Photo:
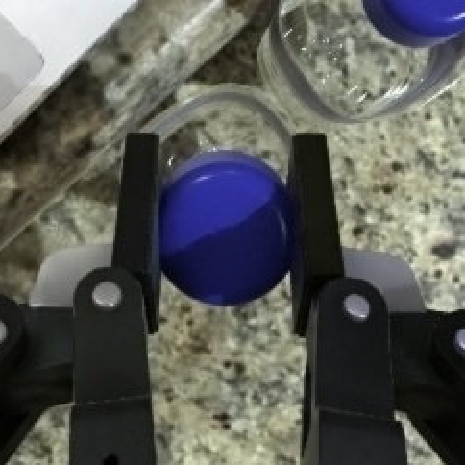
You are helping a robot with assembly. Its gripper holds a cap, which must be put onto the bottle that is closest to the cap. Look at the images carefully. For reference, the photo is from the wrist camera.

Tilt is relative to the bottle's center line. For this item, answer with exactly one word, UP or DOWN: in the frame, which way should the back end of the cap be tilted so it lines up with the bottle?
UP
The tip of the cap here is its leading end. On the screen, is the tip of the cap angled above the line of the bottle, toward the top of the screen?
Yes
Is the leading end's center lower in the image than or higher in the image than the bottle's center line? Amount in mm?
4.1 mm lower
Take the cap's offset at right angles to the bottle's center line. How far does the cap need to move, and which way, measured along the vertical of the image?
4.1 mm toward the top
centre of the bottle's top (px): (224, 194)
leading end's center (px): (224, 217)
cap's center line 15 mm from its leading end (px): (225, 233)
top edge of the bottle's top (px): (224, 144)
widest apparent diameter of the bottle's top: 99 px
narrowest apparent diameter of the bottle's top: 97 px
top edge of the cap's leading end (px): (224, 149)
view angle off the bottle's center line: 3 degrees
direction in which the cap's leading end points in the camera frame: [0.02, -0.18, 0.98]
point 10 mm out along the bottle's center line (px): (225, 196)
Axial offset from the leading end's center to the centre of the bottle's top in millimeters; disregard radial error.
Hard to tell when looking along the axis: about 8 to 27 mm. A look from the side would help.
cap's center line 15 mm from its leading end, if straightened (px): (225, 224)
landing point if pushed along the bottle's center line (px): (223, 210)
